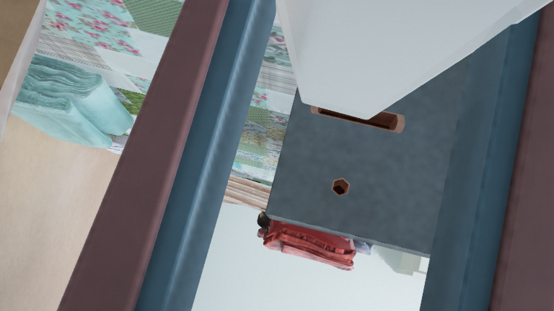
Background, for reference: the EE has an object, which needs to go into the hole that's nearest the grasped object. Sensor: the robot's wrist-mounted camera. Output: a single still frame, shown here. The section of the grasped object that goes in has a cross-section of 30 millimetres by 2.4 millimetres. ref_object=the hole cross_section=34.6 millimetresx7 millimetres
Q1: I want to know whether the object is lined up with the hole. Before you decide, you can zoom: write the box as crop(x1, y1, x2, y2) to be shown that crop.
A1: crop(220, 0, 430, 210)
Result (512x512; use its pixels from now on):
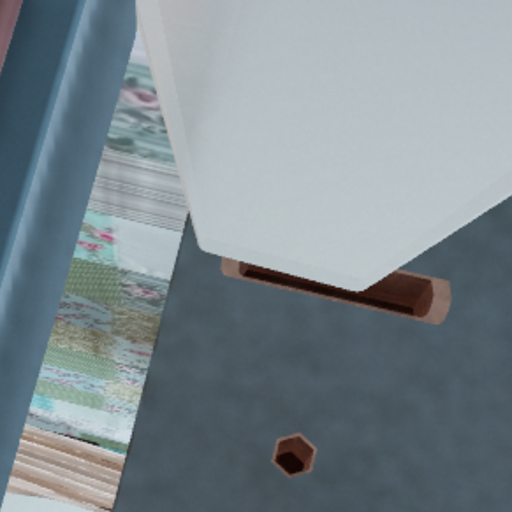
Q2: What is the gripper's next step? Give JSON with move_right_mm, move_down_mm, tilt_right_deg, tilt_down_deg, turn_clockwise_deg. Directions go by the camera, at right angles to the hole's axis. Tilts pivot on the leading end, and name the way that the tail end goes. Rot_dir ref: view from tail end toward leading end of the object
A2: {"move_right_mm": 9.7, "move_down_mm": 1.6, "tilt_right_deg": 1, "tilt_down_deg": -10, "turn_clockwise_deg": -2}
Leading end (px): (281, 265)
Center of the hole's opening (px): (336, 278)
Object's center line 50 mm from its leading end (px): (294, 235)
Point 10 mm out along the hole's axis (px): (341, 263)
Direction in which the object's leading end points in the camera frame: [0.06, 0.00, 1.00]
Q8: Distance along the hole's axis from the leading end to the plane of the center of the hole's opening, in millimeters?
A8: Unclear from nearly end-on: roughly 0 to 14 mm. A side view would help.
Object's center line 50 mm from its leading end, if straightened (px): (301, 177)
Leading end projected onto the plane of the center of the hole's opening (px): (280, 269)
